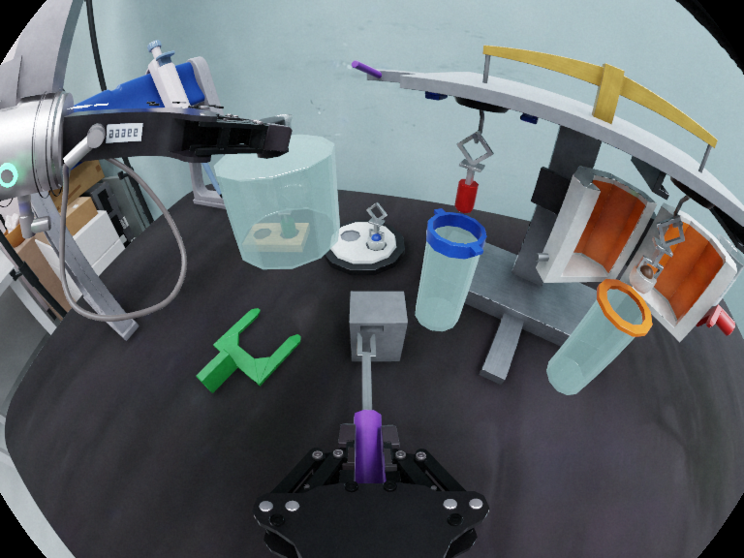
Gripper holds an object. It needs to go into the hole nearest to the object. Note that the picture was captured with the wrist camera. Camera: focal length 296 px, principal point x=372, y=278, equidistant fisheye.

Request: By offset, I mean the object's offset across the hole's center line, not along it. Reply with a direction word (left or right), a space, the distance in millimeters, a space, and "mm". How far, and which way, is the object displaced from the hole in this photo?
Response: left 4.7 mm

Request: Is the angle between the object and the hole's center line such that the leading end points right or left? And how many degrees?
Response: 0 degrees

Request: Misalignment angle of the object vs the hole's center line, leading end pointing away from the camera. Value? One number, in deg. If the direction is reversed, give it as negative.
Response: 8

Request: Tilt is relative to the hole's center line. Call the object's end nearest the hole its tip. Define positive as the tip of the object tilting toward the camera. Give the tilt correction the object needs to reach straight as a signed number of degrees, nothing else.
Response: 8

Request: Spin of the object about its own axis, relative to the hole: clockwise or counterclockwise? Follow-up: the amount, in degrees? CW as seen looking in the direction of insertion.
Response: 8 degrees clockwise

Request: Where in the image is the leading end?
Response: x=365, y=335

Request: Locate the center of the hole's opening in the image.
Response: x=371, y=328

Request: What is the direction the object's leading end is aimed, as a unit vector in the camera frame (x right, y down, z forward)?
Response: [-0.02, -0.59, 0.81]

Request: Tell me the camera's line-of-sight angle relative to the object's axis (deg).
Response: 47

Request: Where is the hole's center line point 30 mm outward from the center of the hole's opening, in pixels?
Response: x=372, y=362

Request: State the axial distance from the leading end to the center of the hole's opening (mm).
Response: 4.7

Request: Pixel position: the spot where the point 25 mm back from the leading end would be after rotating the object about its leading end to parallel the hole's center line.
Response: x=366, y=363

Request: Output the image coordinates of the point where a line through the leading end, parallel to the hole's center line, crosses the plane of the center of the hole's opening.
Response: x=365, y=330

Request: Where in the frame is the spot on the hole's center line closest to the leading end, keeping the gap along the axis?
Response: x=372, y=333
